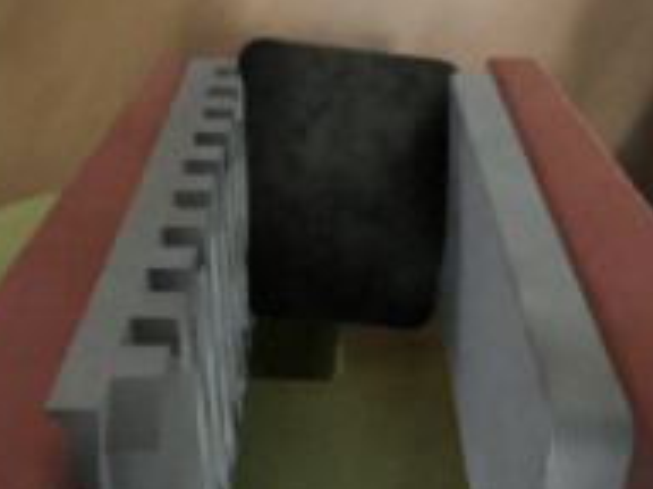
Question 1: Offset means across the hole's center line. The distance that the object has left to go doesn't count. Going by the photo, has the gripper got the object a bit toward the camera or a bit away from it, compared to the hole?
A bit toward the camera, 2.5 mm.
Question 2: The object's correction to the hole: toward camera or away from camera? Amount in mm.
Away from camera, 2.5 mm.
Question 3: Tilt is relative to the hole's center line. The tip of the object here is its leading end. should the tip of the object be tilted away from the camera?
yes
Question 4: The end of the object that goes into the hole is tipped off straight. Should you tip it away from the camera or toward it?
away
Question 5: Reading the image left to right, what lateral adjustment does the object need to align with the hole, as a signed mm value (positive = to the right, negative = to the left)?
-9.5 mm
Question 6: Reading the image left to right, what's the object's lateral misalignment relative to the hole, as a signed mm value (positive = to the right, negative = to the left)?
+9.5 mm
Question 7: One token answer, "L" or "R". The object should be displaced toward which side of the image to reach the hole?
L
